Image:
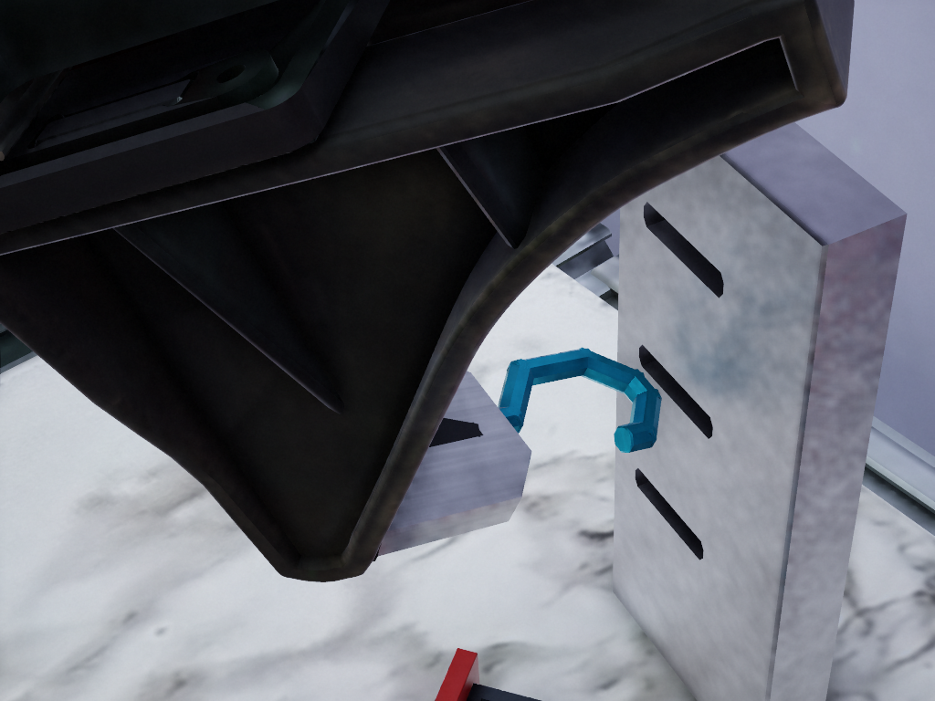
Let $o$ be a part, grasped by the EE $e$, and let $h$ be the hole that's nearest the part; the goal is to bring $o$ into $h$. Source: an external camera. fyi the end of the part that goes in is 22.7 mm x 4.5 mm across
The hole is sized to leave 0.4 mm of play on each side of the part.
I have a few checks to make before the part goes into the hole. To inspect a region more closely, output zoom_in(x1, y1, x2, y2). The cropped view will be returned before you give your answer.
zoom_in(300, 191, 810, 701)
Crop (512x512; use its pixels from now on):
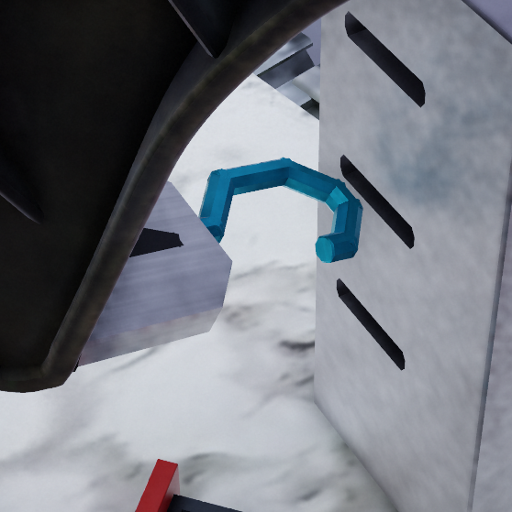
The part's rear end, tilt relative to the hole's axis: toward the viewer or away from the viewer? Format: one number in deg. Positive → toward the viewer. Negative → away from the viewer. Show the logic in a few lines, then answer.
If it were straight, the part would be seen about 66° from end-on
It's seen about 46° from end-on
Its rear end leans 66 - 46 = 20° toward the viewer, so its leading end points away from the viewer
=> 20
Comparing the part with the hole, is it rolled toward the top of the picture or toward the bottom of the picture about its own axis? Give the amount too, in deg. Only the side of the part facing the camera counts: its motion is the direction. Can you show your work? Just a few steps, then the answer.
Across its leading end, its midline runs from (335, 181) to (365, 217)
Matched to the hole, that would run from (333, 185) to (367, 214)
So it's rolled about 10° toward the bottom of the picture
=> 10° down
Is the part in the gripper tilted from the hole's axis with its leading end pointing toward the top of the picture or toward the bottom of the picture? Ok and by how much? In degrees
7° down
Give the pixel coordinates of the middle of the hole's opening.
(376, 200)
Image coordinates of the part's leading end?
(350, 199)
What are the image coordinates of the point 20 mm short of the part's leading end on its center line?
(265, 217)
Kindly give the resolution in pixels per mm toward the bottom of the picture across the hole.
5.7
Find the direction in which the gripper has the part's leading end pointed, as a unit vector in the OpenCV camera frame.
[0.77, -0.14, 0.62]
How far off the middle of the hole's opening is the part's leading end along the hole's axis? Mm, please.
4.5 mm
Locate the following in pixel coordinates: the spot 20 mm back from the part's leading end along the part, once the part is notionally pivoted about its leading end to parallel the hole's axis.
(250, 240)
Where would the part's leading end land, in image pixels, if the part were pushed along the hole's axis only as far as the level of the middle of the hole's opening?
(372, 190)
